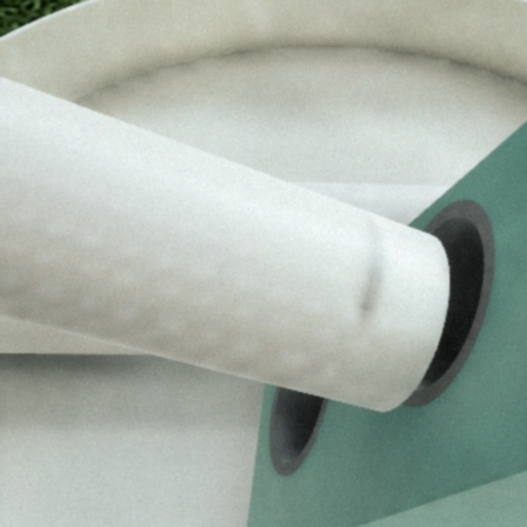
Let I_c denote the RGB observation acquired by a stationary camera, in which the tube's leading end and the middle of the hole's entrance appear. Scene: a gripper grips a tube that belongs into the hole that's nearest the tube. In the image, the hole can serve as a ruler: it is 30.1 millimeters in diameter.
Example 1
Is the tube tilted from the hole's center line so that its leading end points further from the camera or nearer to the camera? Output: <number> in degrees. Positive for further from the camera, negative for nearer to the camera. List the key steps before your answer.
If it were straight, the tube would be seen about 66° from end-on
It's seen about 66° from end-on
Its tail end leans 66 - 66 = 0°
=> 0

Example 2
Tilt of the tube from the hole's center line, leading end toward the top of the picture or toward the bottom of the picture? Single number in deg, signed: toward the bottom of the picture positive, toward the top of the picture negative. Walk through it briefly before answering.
Leading end at (403, 323)
50 mm back along its center line: (80, 224)
If it were straight, that would be at (80, 226)
The difference has a component of 2.6 px toward the top of the picture
At about 7.42 px/mm, that's 2.6 / 7.42 = 0.4 mm
Its tail end leans asin(0.4 / 50) = 0° that way
=> 0

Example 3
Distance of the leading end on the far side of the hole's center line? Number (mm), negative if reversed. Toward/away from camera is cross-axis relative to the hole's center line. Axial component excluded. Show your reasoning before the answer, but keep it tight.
Leading end at (403, 323), hole at (434, 303)
Gap along the axis ≈ 7.0 mm
Pushed straight in, it lands at (440, 334)
Its miss has a component of 14.3 px nearer to the camera
Scale that way ≈ 2.64 px/mm
Offset = 14.3 / 2.64 = 5.4 mm
=> -5.4

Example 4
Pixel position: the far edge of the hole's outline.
(400, 294)

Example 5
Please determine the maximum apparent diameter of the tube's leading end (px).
184

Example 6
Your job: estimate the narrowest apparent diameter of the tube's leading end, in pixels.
74

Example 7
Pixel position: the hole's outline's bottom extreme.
(409, 388)

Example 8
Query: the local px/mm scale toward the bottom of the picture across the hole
5.9
